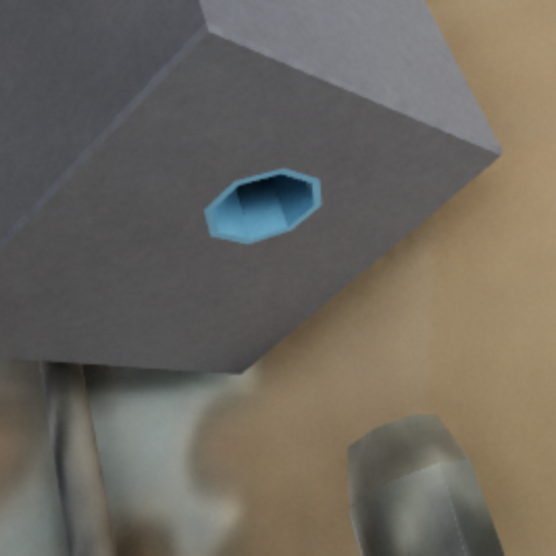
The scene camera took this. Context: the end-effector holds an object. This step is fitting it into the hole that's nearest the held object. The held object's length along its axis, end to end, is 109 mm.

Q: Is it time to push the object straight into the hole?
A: Not yet. Swing the object's rear end 3° to the near side, pivoting on its leading end. Move the object 4.5 mm left and 8.7 mm to the far side. Then guide it straight in.
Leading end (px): x=392, y=436
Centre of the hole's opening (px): x=265, y=207
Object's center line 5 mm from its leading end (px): x=412, y=498
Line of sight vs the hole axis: 56°
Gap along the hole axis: 30.9 mm
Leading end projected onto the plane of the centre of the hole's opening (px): x=292, y=147
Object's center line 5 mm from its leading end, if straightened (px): x=413, y=497
